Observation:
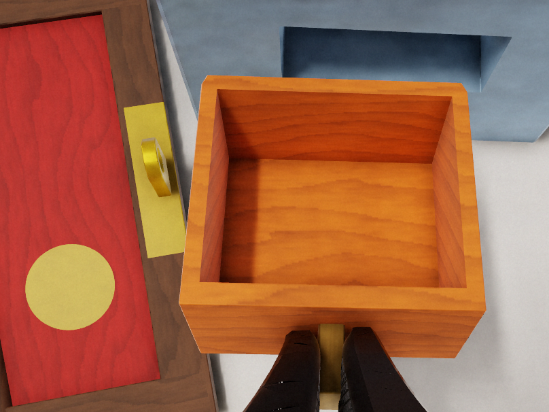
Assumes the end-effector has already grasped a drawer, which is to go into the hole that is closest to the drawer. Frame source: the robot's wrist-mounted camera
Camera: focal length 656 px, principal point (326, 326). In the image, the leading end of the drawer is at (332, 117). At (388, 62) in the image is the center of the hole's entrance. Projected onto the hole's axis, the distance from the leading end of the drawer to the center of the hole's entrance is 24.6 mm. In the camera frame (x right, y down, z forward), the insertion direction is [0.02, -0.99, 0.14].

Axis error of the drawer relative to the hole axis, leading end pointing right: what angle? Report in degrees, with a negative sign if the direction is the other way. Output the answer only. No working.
-1.3

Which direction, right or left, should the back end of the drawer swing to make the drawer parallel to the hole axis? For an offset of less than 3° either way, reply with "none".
none
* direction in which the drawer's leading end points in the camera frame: [0.01, -0.93, 0.37]

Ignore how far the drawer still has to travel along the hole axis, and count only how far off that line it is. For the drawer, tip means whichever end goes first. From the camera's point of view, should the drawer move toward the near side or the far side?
Toward the far side.

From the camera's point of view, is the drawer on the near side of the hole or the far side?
The near side.
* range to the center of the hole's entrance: 18.1 cm

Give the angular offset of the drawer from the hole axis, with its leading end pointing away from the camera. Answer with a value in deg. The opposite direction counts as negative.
14.1

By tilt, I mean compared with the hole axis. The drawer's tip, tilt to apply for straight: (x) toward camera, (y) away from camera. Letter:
x
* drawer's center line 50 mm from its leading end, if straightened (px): (327, 343)
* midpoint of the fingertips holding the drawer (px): (329, 371)
